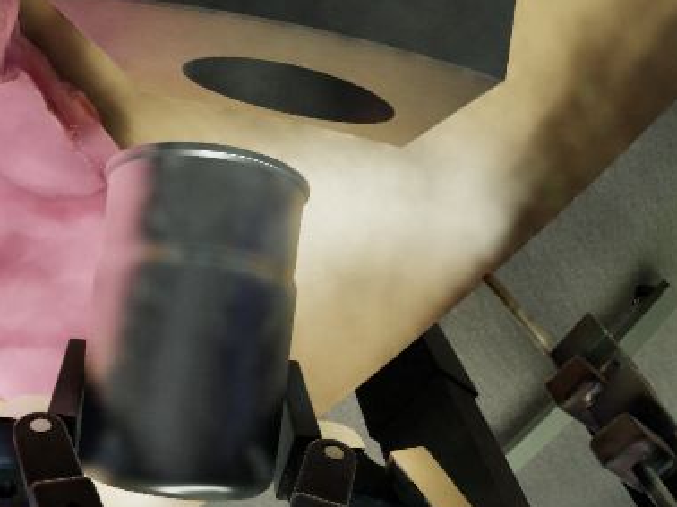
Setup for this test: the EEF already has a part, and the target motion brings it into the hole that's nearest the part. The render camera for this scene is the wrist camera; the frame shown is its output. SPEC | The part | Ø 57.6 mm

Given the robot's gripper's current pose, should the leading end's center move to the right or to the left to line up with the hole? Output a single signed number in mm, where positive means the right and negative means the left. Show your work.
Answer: Leading end at [207, 183], hole at [288, 92]
Gap along the axis ≈ 30.7 mm
Pushed straight in, it lands at [230, 79]
Its miss has a component of 59.4 px to the left
Scale that way ≈ 3.53 px/mm
Offset = 59.4 / 3.53 = 16.8 mm
=> 16.8
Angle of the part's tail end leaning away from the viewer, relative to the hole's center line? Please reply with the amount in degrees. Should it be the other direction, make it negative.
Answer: -16
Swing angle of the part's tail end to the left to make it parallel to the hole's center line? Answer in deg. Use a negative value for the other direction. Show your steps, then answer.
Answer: Leading end at [207, 183]
50 mm back along its center line: [186, 360]
If it were straight, that would be at [170, 353]
The difference has a component of 18.7 px to the right
At about 3.58 px/mm, that's 18.7 / 3.58 = 5.2 mm
Its tail end leans asin(5.2 / 50) = 6° that way, so its leading end points to the left
=> 6
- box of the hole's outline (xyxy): [182, 56, 394, 123]
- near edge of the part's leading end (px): [206, 142]
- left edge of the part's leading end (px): [106, 173]
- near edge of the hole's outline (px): [300, 66]
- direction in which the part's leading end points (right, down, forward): [0.11, -0.99, 0.11]
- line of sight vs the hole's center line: 77°
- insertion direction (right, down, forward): [0.21, -0.96, -0.17]
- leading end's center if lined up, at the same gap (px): [265, 196]
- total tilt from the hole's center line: 17°
